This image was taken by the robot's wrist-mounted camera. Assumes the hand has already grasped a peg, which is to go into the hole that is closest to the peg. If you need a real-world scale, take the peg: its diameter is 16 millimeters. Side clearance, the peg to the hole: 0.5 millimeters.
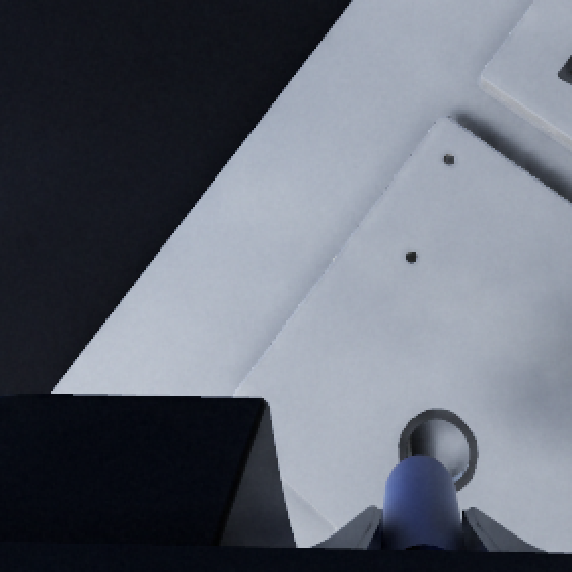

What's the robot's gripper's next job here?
Swing the peg's tail end 8° left and 4° up in the image, pivoting on its leading end. Move the peg 1 mm up in the image. Then guide it straight in.
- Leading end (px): (420, 492)
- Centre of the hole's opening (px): (437, 452)
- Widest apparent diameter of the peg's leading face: 77 px
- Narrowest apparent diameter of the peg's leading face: 71 px
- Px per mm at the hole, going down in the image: 4.0

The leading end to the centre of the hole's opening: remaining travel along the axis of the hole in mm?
Hard to tell when looking along the axis: about 25 to 48 mm. A look from the side would settle it.
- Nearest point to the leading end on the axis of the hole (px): (420, 489)
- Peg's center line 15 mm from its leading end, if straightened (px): (410, 513)
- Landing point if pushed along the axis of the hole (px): (437, 455)
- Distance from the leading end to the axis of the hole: 1 mm
